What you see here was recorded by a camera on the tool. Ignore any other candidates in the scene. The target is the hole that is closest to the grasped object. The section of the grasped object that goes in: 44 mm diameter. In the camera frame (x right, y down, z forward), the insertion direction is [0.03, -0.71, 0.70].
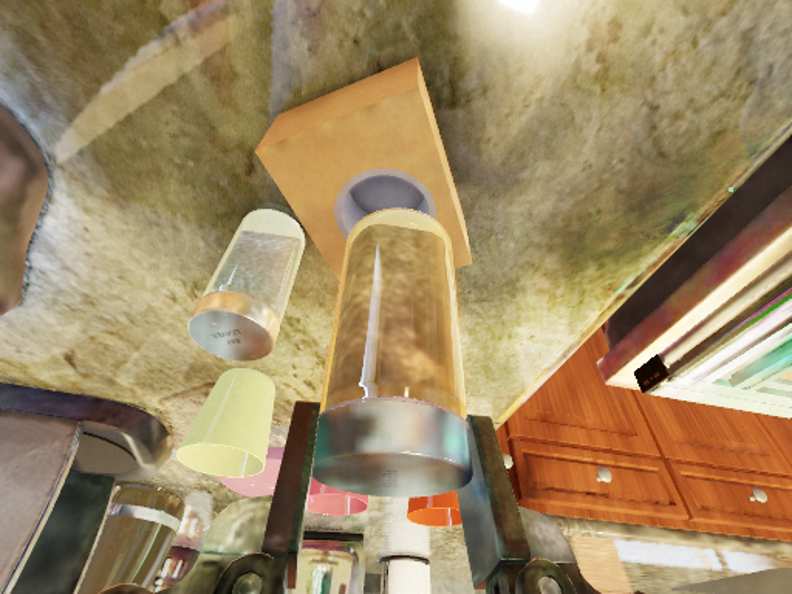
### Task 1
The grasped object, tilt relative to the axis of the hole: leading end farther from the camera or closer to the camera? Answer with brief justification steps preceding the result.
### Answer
If it were straight, the grasped object would be seen about 38° from end-on
It's seen about 43° from end-on
Its back end leans 43 - 38 = 5° farther from the camera, so its leading end points closer to the camera
Answer: Closer

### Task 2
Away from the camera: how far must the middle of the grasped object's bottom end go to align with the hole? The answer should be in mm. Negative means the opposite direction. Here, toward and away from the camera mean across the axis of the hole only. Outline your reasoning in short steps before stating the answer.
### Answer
Leading end at [399, 247], hole at [385, 216]
Gap along the axis ≈ 42.0 mm
Pushed straight in, it lands at [400, 195]
Its miss has a component of 21.8 px closer to the camera
Scale that way ≈ 1.7 px/mm
Offset = 21.8 / 1.7 = 12.8 mm
Answer: 12.8
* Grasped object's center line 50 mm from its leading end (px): [395, 347]
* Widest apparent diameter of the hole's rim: 88 px
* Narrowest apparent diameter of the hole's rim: 75 px
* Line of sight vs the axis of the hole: 33°
